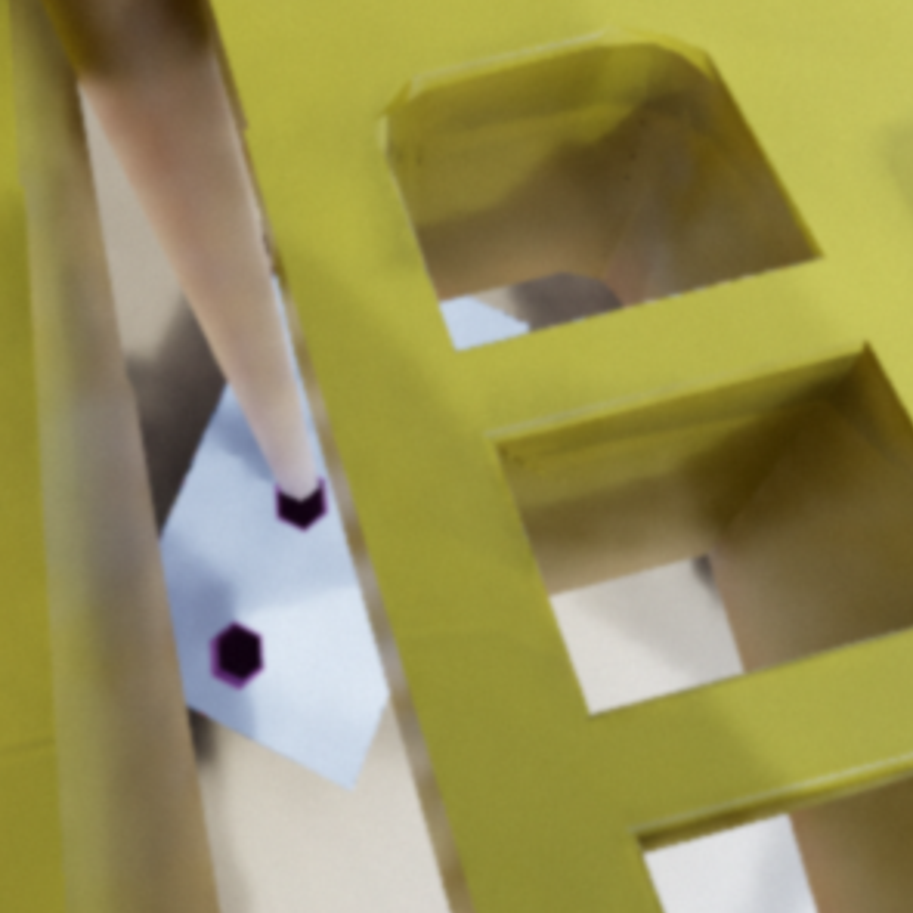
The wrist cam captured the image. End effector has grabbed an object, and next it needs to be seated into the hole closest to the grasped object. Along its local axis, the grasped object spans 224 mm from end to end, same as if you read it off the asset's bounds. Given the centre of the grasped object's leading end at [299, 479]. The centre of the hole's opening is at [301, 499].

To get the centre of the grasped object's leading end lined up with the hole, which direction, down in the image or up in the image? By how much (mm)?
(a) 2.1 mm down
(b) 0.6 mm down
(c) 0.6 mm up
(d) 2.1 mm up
a

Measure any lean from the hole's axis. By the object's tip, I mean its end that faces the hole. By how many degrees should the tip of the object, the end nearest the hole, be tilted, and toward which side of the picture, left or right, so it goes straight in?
3° to the left

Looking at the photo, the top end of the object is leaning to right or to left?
left

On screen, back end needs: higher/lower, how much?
Lower, 4°

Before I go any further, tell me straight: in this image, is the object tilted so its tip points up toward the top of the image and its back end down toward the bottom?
No
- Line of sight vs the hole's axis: 2°
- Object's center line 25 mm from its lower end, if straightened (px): [300, 468]
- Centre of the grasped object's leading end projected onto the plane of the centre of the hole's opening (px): [299, 480]
